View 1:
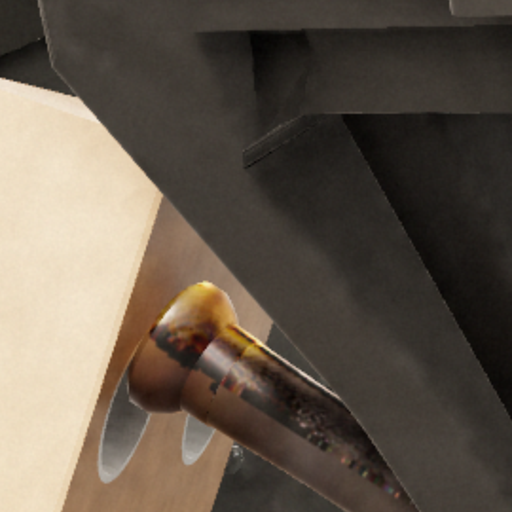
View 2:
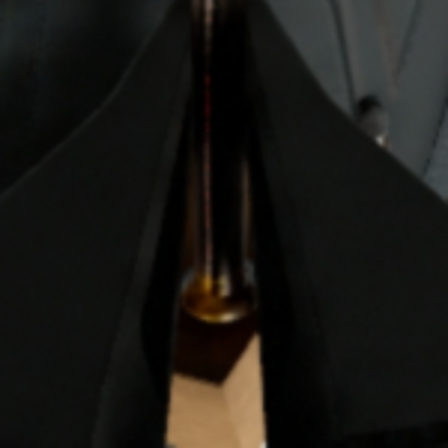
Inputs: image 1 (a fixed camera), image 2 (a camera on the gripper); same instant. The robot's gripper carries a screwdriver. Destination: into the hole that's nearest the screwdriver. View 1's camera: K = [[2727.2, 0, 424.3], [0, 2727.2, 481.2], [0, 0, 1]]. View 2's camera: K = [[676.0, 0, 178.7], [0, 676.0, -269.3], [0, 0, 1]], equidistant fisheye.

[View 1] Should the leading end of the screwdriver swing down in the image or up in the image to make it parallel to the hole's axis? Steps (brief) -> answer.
Leading end at (159, 335)
20 mm back along its center line: (331, 447)
If it were straight, that would be at (355, 404)
The difference has a component of 48.1 px down in the image
At about 10.68 px/mm, that's 48.1 / 10.68 = 4.5 mm
Its rear end leans asin(4.5 / 20) = 13° that way, so its leading end points up in the image
=> Down

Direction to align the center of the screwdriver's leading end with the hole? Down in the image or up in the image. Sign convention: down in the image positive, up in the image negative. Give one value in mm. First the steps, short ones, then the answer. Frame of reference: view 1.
Leading end at (159, 335), hole at (133, 404)
Gap along the axis ≈ 1.5 mm
Pushed straight in, it lands at (145, 330)
Its miss has a component of 73.7 px up in the image
Scale that way ≈ 10.43 px/mm
Offset = 73.7 / 10.43 = 7.1 mm
=> 7.1

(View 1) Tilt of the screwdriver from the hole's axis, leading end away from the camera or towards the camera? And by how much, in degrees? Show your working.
If it were straight, the screwdriver would be seen about 75° from end-on
It's seen about 73° from end-on
Its rear end leans 75 - 73 = 2° towards the camera, so its leading end points away from the camera
=> Away, 2°

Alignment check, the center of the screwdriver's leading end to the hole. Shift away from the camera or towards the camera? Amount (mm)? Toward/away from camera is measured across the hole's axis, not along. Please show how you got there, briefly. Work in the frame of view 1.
View 1: leading end at (159, 335), hole at (133, 404)
View 2: leading end at (220, 305), hole at (220, 281)
Let g be the gap along the axis, d the offset away from view 1's camera, and s the offset downward in view 1
s ≈ -7.1 mm
In view 1 it looks 0.2 mm out along the axis: 0.97 g + 0.25 d = 0.2
In view 2 it looks -1.1 mm across the axis (right is positive): -0.73 d + 0.68 s = -1.1
Solving: g = 1.5 mm, d = -5.1 mm
=> Away, 5.1 mm
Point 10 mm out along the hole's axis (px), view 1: (228, 438)
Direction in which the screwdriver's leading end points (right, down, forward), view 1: [-0.82, -0.53, 0.19]
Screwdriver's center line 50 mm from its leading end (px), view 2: (219, 64)
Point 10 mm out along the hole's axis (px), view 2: (210, 246)
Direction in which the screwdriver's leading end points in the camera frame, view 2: [0.02, 0.98, -0.20]
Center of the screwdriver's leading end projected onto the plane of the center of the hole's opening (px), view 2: (221, 310)

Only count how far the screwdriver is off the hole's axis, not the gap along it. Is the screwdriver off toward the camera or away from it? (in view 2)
toward
